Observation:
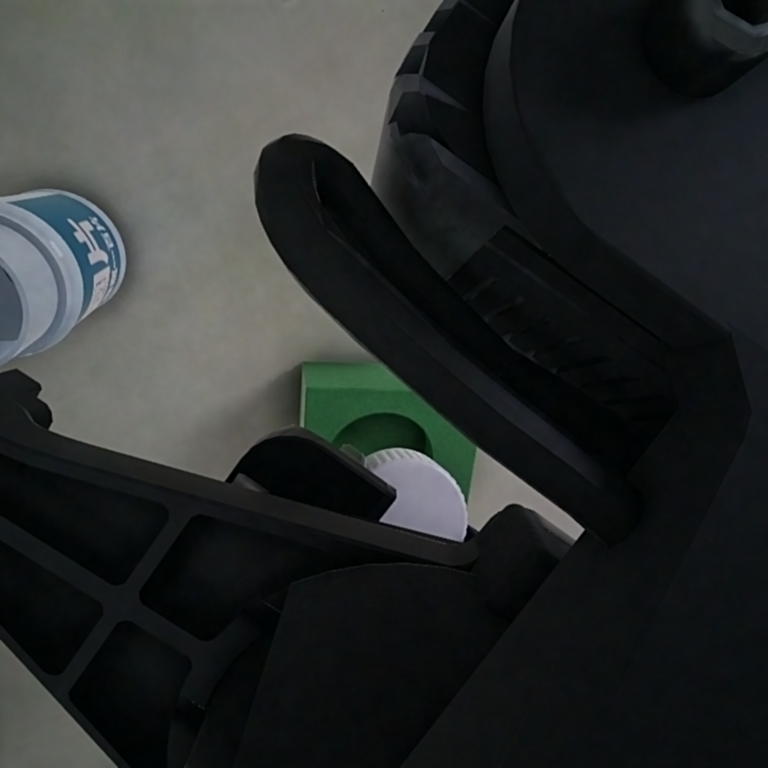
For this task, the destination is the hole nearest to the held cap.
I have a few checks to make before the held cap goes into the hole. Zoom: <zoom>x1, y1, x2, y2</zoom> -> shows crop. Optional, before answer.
<zoom>190, 370, 480, 660</zoom>
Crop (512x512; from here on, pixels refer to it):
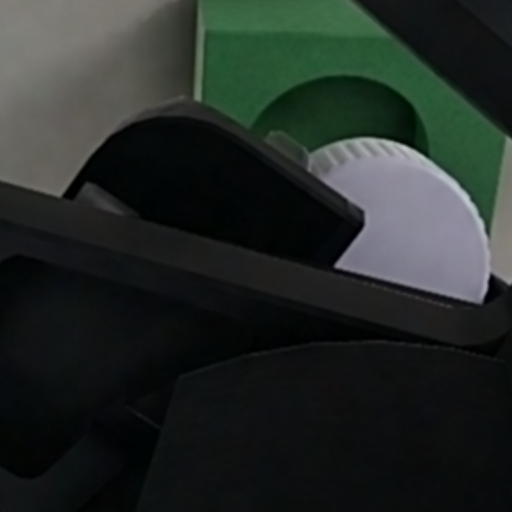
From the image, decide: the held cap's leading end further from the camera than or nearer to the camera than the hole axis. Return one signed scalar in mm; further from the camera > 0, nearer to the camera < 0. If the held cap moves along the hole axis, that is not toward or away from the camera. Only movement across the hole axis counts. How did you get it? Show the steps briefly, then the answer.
Leading end at (362, 240), hole at (335, 162)
Gap along the axis ≈ 26.7 mm
Pushed straight in, it lands at (336, 164)
Its miss has a component of 1.9 px further from the camera
Scale that way ≈ 4.4 px/mm
Offset = 1.9 / 4.4 = 0.4 mm
So: 0.4
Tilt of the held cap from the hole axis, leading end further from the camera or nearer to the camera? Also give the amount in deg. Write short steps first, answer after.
Leading end at (362, 240)
10 mm back along its center line: (372, 255)
If it were straight, that would be at (373, 275)
The difference has a component of 16.8 px nearer to the camera
At about 5.05 px/mm, that's 16.8 / 5.05 = 3.3 mm
Its tail end leans asin(3.3 / 10) = 19° that way, so its leading end points further from the camera
So: further, 19°
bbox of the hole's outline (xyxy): [239, 74, 428, 244]
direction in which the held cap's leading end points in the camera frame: [-0.14, -0.03, 0.99]
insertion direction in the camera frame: [-0.17, -0.37, 0.92]
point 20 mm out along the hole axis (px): (354, 217)
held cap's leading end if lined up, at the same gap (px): (361, 238)
